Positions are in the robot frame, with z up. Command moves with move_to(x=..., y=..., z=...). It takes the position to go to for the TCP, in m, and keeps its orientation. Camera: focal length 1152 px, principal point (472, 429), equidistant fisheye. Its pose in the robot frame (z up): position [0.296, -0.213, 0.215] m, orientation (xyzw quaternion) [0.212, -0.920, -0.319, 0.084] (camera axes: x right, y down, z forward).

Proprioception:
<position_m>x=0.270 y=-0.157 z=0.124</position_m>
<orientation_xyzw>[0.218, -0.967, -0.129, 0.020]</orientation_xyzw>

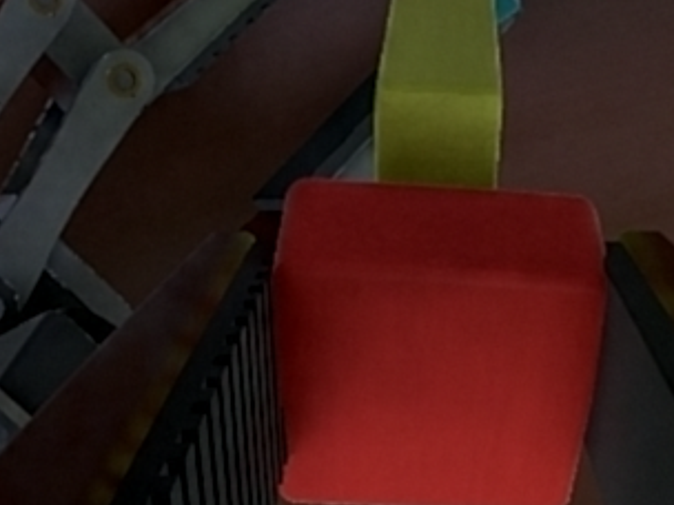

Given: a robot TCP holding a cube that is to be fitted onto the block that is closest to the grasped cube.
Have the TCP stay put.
move_to(x=0.270, y=-0.157, z=0.124)

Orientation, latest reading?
[0.218, -0.967, -0.129, 0.020]
